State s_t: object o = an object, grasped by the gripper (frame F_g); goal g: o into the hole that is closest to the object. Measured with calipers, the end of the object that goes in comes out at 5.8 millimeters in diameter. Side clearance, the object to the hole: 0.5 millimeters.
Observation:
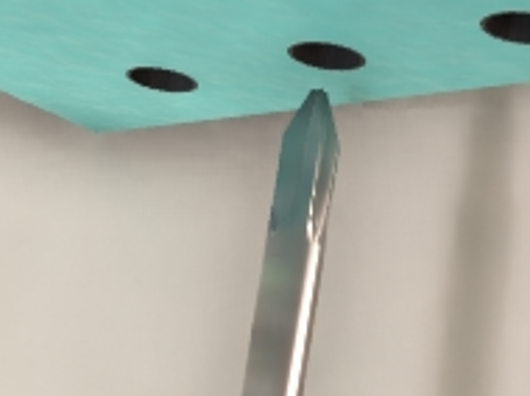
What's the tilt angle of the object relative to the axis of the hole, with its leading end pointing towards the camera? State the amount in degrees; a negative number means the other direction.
-5
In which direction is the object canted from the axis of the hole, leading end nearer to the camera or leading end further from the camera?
further
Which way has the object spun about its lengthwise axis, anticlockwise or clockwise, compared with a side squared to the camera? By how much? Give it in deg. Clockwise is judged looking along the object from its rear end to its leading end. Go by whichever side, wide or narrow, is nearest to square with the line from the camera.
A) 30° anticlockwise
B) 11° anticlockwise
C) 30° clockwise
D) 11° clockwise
A
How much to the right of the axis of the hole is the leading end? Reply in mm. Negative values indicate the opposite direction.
-0.2
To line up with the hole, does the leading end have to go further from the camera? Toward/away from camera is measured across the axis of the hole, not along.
no
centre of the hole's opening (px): x=326, y=56
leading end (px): x=319, y=91
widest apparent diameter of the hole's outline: 71 px
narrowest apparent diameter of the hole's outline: 24 px
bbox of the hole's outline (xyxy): [291, 43, 361, 69]
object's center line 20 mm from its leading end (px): x=288, y=289
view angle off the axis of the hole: 71°
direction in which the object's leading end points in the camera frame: [0.16, -0.98, 0.12]
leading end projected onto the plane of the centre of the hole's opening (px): x=324, y=62
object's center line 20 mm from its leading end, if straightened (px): x=287, y=294
